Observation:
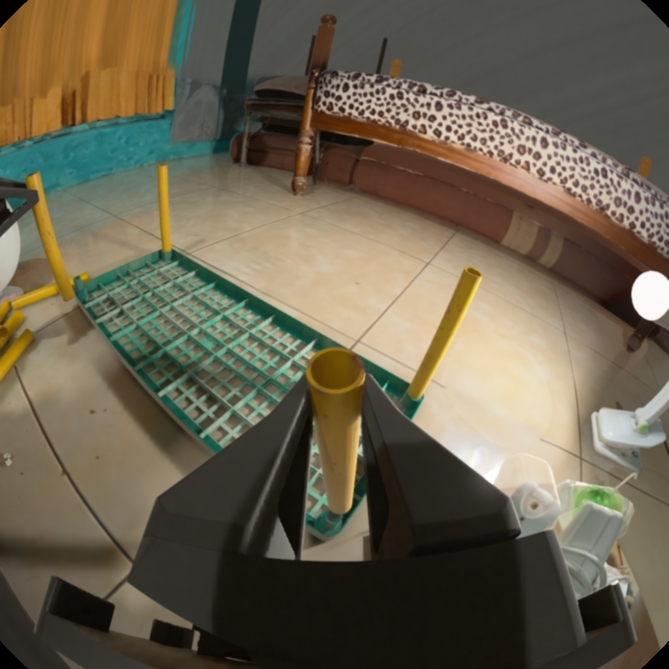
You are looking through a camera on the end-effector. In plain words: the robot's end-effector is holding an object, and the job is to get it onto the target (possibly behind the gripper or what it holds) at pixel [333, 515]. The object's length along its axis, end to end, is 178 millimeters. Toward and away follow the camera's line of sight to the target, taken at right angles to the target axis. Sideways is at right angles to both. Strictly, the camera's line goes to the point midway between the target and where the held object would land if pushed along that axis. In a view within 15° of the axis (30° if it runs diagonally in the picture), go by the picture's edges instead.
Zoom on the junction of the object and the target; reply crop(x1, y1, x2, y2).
crop(280, 450, 380, 550)
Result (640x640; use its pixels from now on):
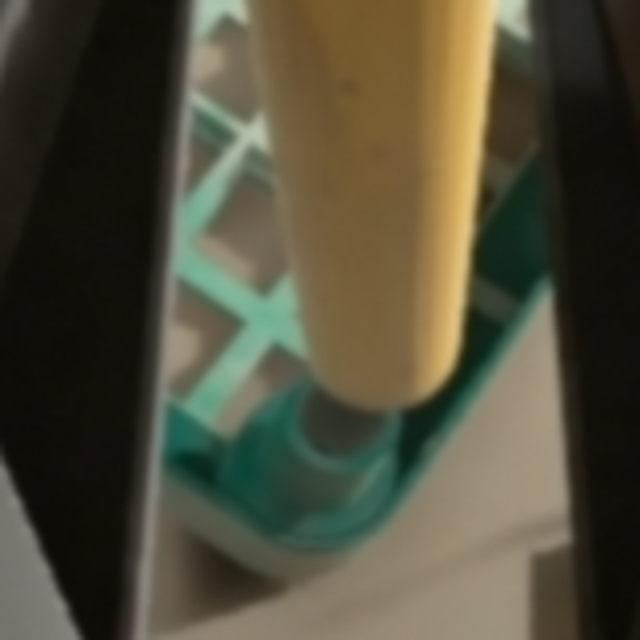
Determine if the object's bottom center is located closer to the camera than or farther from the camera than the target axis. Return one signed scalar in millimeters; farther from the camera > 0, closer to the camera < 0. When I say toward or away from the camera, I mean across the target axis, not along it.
8.0
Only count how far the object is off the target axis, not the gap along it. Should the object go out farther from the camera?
No
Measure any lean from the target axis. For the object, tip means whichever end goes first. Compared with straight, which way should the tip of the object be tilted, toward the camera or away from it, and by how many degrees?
Toward the camera, 10°
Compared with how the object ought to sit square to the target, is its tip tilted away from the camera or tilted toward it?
Away from the camera
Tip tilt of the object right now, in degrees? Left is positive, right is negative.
-7°
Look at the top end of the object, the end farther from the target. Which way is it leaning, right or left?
Left
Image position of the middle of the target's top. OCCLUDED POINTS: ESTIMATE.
(341, 417)
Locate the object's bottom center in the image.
(380, 339)
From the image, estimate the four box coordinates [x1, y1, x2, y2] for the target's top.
[282, 364, 400, 472]
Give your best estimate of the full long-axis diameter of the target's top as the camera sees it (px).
119 px
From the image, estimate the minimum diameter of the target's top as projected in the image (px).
107 px
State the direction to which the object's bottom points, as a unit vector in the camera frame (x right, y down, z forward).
[0.02, 0.71, 0.71]
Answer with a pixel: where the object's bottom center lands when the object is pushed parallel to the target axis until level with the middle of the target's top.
(364, 366)
